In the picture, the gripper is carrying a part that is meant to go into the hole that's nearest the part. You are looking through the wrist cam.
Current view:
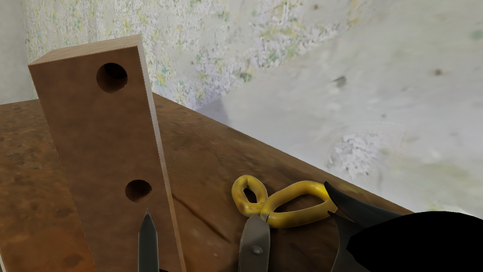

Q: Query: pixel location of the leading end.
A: (147, 207)
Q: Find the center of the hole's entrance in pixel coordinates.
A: (138, 191)
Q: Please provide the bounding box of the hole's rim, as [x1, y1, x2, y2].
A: [125, 179, 152, 202]
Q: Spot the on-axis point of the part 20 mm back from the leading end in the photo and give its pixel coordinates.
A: (148, 254)
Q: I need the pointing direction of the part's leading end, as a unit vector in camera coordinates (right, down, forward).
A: [-0.06, -0.54, 0.84]
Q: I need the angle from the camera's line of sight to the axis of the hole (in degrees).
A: 32.4°
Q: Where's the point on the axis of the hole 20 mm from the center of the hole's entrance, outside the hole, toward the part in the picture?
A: (136, 223)
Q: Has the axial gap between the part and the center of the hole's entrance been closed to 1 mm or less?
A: no
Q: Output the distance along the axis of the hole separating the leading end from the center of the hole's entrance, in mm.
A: 12.9 mm
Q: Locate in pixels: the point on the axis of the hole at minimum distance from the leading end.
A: (137, 211)
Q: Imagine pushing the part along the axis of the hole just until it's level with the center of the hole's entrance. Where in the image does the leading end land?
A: (147, 187)
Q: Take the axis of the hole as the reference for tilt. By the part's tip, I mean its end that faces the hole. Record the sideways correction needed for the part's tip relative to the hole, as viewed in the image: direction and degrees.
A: Right, 2.8°
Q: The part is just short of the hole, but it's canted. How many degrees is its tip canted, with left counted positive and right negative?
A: +2.8°
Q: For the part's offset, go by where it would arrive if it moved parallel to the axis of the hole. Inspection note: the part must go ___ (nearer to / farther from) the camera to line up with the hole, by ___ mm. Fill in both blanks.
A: Farther from, 1.8 mm
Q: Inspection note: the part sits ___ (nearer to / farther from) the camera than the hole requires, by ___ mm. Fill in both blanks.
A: Nearer to, 1.8 mm
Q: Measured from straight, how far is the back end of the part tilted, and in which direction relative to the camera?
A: 8.4°, away from the camera
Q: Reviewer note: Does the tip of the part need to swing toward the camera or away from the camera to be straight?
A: The tip needs to swing 8.4° away from the camera.
